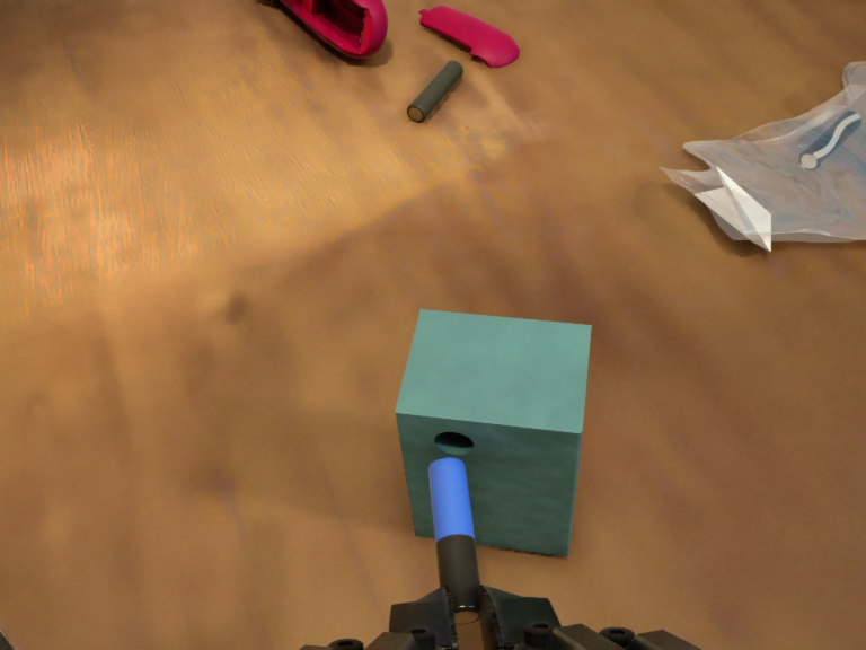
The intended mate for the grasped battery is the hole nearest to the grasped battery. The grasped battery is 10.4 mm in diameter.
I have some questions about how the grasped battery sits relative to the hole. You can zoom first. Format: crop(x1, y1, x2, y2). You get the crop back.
crop(360, 400, 540, 580)
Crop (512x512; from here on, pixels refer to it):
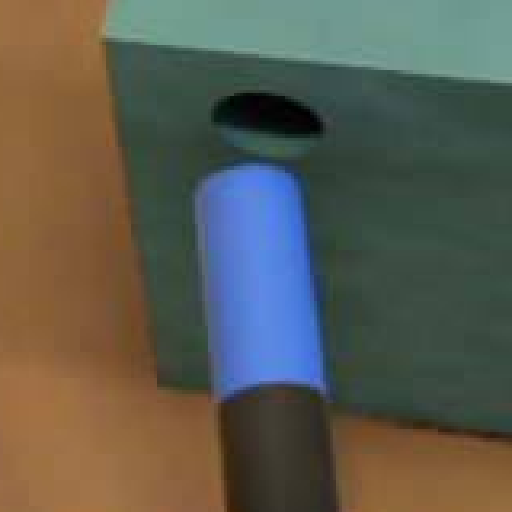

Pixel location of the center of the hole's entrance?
(267, 125)

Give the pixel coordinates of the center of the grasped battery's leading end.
(245, 181)

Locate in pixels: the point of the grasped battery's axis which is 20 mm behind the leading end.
(266, 365)

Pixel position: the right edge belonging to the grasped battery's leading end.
(297, 180)

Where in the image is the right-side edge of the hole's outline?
(324, 136)

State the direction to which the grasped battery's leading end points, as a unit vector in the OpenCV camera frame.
[-0.09, -0.76, 0.65]

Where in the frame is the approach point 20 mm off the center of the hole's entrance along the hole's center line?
(233, 303)

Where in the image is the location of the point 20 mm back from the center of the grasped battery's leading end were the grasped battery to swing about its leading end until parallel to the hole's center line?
(209, 363)

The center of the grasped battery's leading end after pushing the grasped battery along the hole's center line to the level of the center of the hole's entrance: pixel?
(254, 139)

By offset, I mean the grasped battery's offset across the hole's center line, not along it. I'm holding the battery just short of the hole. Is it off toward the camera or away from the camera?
It's off away from the camera.

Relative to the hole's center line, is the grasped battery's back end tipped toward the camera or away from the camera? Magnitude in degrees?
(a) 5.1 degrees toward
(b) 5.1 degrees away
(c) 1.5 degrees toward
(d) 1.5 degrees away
c

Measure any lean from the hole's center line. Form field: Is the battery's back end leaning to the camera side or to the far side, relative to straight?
The back end leans 1.5° to the camera side.

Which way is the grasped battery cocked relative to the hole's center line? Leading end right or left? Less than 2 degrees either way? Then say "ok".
left

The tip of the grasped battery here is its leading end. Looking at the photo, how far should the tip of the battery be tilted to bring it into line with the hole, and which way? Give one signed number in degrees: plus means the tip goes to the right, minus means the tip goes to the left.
15.2°
